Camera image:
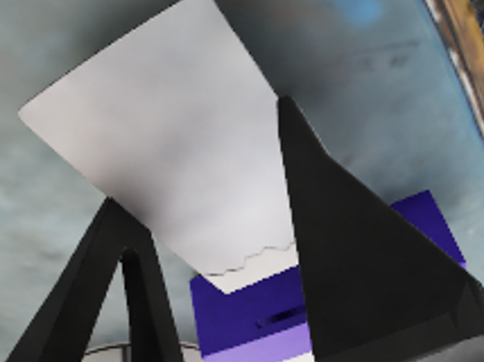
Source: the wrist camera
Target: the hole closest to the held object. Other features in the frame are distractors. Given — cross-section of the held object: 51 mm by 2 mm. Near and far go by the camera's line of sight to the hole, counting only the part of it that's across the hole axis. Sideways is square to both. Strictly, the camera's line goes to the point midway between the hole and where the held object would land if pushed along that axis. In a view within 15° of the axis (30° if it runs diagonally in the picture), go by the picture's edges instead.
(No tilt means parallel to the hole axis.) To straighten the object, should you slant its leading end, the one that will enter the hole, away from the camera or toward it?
away
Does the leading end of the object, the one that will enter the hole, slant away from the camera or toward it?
toward
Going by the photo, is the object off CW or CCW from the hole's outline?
It's off 2° CW.
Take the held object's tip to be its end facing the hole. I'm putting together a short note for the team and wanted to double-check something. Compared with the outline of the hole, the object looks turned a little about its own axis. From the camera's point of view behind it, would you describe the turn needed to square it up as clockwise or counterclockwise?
Counterclockwise
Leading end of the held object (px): [291, 264]
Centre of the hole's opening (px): [318, 303]
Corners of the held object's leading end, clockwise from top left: [225, 289], [361, 231], [363, 236], [226, 294]
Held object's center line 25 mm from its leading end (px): [255, 225]
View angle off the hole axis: 26°
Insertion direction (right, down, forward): [0.31, 0.55, 0.78]
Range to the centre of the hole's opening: 19.3 cm
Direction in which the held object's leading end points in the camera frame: [0.44, 0.54, 0.71]
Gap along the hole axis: 34.4 mm
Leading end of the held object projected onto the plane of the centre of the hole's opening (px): [316, 304]
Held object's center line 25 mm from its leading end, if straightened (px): [267, 225]
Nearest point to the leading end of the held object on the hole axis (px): [293, 263]
